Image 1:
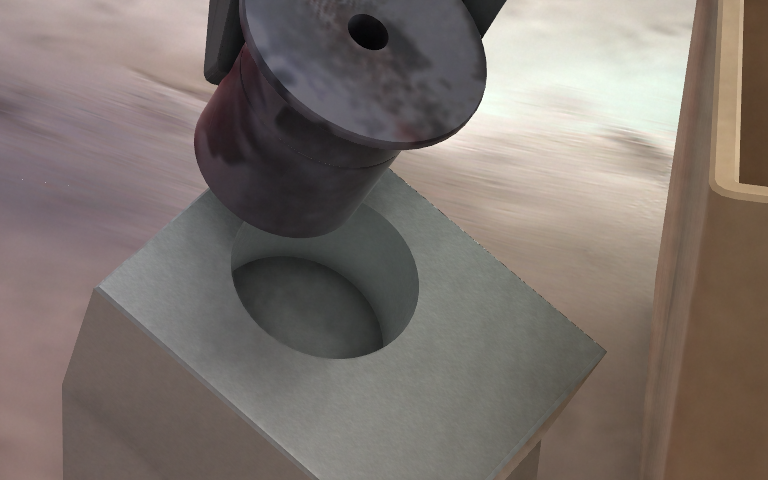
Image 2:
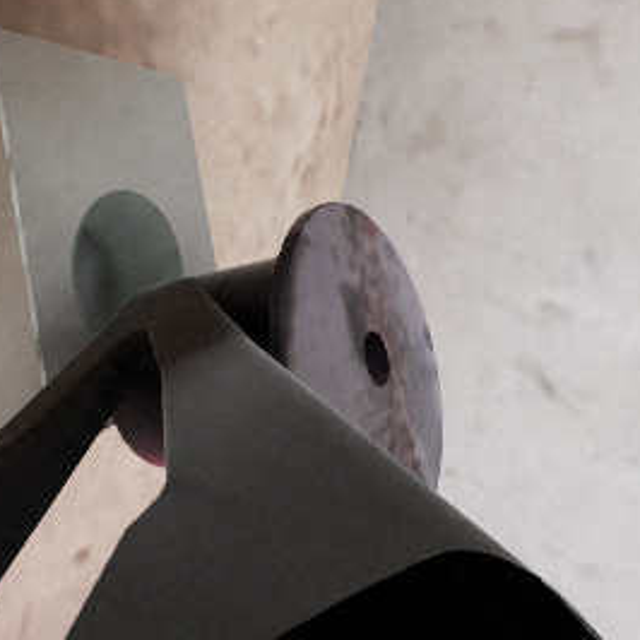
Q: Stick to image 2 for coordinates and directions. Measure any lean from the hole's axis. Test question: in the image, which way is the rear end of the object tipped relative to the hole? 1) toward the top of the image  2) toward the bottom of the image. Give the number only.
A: 1

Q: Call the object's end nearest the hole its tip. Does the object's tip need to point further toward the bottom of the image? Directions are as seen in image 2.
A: No

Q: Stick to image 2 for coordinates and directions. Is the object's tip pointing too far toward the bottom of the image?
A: Yes

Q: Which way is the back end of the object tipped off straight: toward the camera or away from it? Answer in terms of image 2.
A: The back end is tipped toward the camera.

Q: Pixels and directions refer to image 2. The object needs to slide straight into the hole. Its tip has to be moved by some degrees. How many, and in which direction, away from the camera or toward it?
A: 8 degrees, toward the camera.

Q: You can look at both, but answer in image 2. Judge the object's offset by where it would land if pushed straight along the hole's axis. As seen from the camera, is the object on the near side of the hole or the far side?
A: near

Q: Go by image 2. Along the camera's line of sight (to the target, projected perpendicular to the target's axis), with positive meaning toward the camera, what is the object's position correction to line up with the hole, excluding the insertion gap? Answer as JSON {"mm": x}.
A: {"mm": -1.7}

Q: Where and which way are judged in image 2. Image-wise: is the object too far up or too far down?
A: Too far down

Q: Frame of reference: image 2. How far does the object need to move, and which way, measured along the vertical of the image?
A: 21.0 mm toward the top
